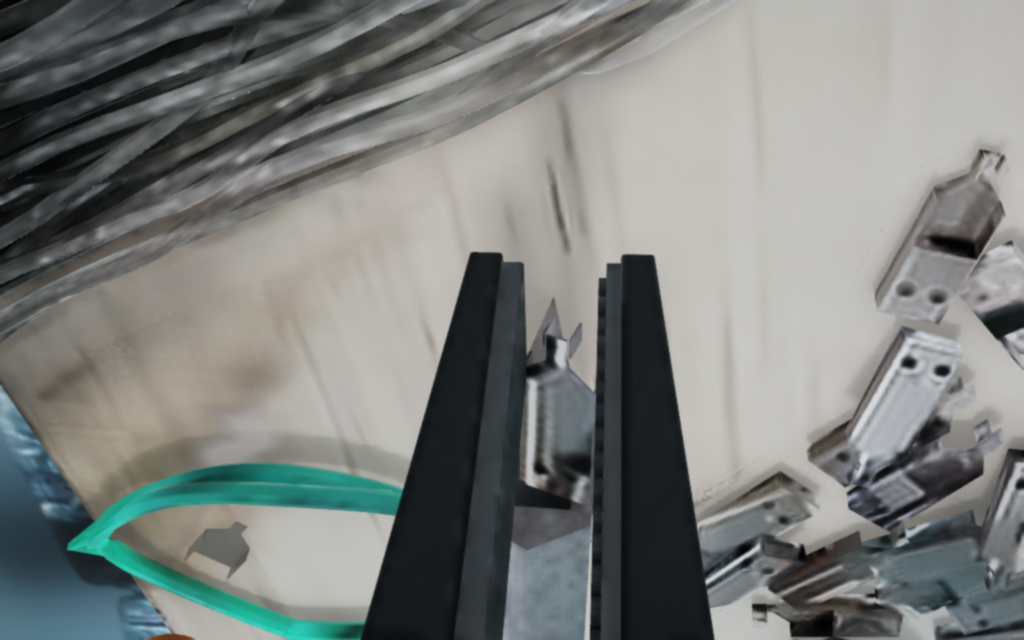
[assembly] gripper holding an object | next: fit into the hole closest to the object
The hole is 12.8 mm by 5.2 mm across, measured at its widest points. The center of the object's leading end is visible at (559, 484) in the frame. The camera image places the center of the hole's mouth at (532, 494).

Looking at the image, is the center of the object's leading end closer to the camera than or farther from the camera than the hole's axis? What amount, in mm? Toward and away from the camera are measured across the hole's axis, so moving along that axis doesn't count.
0.0 mm

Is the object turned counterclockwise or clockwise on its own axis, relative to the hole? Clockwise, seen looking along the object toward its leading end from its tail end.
clockwise

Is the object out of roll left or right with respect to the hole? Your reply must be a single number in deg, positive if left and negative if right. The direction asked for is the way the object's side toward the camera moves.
19

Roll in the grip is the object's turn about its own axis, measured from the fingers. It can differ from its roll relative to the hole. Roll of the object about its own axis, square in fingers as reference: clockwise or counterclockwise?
clockwise
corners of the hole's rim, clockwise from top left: (495, 479), (572, 484), (570, 509), (492, 504)
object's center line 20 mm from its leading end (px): (561, 400)
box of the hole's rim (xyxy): [492, 479, 572, 509]
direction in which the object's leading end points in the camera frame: [0.02, 0.73, 0.68]
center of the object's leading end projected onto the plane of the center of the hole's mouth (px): (559, 495)
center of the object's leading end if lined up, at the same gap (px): (532, 483)
